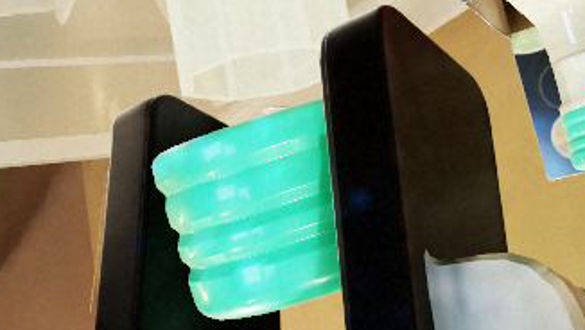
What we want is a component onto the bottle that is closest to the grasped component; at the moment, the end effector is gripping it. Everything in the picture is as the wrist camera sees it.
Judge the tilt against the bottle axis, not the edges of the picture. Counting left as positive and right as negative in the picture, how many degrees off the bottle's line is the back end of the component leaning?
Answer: -7°
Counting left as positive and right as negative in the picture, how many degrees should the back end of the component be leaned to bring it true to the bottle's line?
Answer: 7°
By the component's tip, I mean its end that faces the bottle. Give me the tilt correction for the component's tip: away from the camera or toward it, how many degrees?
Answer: Away from the camera, 9°
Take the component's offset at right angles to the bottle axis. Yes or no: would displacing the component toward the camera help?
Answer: No
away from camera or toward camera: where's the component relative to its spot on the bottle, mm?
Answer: toward camera, 2 mm
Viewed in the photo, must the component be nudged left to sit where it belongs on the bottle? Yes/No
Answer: No
